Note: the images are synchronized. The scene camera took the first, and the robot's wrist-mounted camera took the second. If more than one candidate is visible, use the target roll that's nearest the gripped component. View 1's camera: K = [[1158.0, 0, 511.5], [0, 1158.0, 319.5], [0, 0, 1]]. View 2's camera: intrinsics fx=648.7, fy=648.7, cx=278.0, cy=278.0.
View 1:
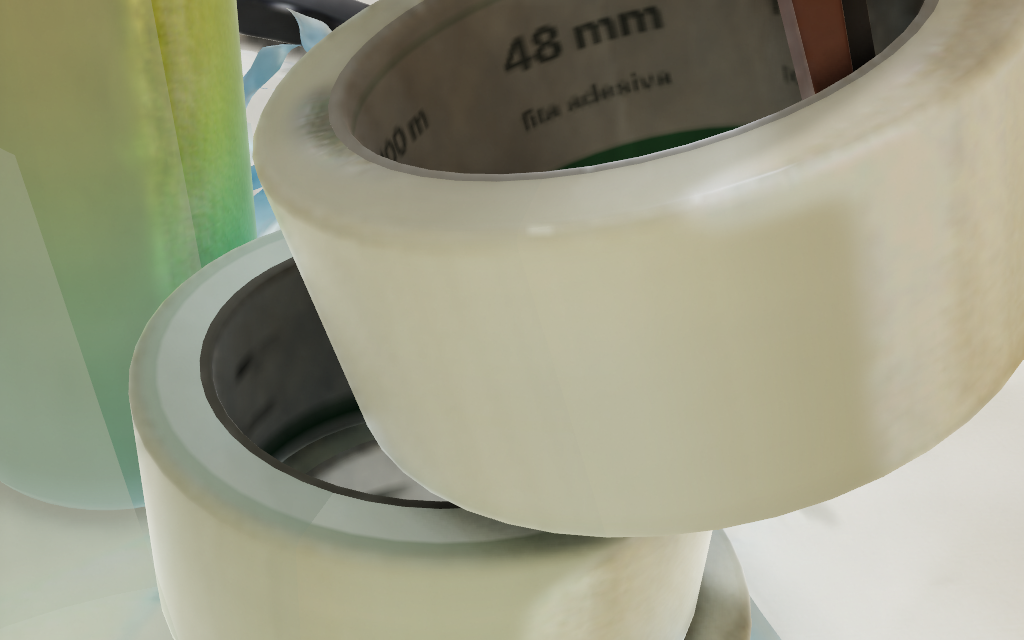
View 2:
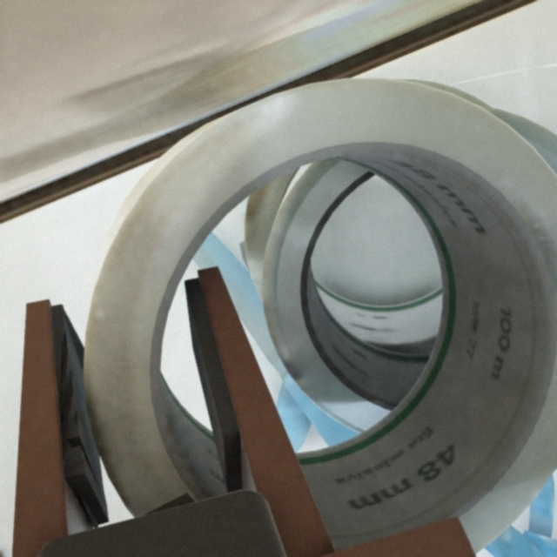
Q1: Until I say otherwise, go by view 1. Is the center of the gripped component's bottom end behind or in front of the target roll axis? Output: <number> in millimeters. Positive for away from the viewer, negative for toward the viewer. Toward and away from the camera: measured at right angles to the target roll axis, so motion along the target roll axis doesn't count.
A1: -6.2

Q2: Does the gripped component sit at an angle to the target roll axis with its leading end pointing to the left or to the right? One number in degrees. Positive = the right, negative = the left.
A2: +18

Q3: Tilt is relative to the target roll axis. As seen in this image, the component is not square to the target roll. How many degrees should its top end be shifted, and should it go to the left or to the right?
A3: 18 degrees, to the right

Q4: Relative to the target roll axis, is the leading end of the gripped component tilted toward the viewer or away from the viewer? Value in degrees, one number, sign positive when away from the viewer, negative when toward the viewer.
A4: +3

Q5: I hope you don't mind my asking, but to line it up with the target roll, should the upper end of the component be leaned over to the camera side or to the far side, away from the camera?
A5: Far side
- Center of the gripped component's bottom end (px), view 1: (678, 290)
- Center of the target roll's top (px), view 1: (440, 347)
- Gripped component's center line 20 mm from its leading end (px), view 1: (655, 183)
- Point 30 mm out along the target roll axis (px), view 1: (446, 194)
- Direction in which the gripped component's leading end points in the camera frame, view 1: [0.26, 0.79, 0.56]
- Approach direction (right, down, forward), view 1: [-0.06, 0.83, 0.55]
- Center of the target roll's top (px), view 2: (441, 290)
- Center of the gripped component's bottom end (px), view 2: (303, 309)
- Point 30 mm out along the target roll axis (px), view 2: (461, 326)
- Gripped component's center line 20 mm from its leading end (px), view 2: (327, 328)
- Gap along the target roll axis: 20.2 mm
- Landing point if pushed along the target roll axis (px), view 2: (306, 287)
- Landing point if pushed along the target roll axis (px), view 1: (661, 391)
